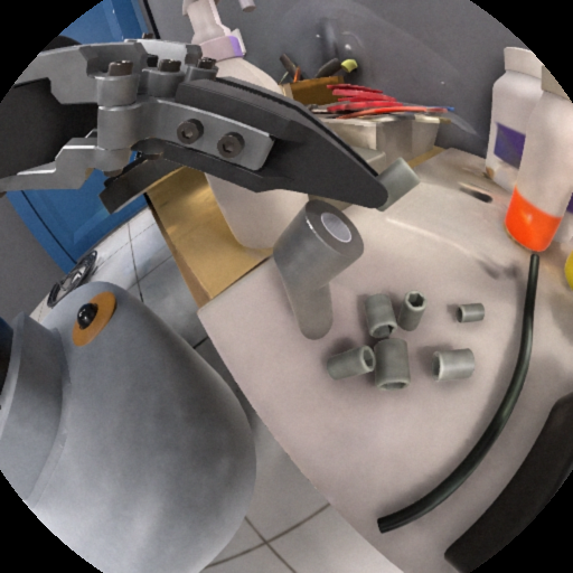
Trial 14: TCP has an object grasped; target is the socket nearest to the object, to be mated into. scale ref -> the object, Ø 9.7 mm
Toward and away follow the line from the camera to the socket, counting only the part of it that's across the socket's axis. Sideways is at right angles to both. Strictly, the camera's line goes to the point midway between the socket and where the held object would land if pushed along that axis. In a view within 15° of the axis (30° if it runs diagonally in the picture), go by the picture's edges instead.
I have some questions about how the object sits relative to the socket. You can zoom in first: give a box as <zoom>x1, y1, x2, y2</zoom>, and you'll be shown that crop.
<zoom>290, 130, 450, 290</zoom>
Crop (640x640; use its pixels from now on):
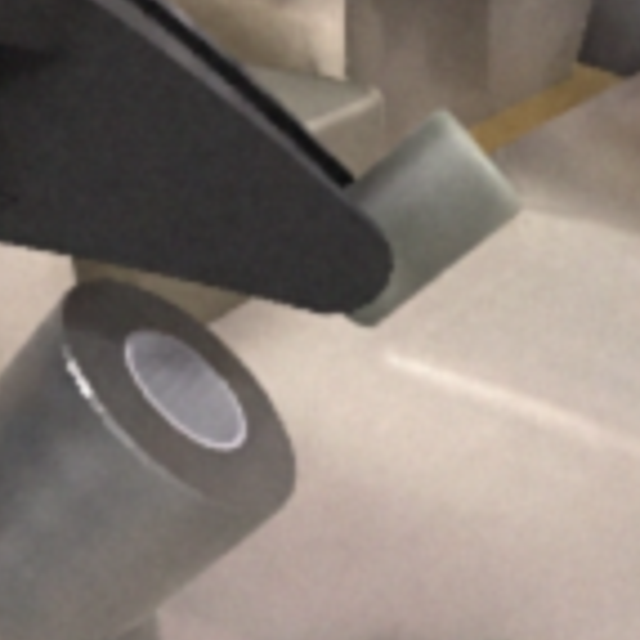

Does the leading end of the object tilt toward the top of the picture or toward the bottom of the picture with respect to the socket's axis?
Up

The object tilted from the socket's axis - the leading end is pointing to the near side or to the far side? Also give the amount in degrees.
Near side, 3°

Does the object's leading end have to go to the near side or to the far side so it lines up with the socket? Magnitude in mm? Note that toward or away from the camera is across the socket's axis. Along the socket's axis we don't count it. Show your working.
Leading end at (329, 284), socket at (187, 387)
Gap along the axis ≈ 15.4 mm
Pushed straight in, it lands at (208, 401)
Its miss has a component of 4.8 px to the far side
Scale that way ≈ 5.01 px/mm
Offset = 4.8 / 5.01 = 1.0 mm
=> Near side, 1.0 mm
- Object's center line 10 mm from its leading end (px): (422, 207)
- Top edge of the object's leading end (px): (288, 237)
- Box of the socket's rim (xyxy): [130, 334, 240, 443]
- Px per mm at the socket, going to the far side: 5.1
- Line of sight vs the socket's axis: 64°
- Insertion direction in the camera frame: [-0.51, 0.49, 0.71]
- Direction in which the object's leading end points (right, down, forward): [-0.59, 0.46, 0.67]
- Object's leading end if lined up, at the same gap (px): (307, 267)
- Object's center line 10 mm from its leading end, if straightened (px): (415, 200)
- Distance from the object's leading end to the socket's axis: 2.3 mm
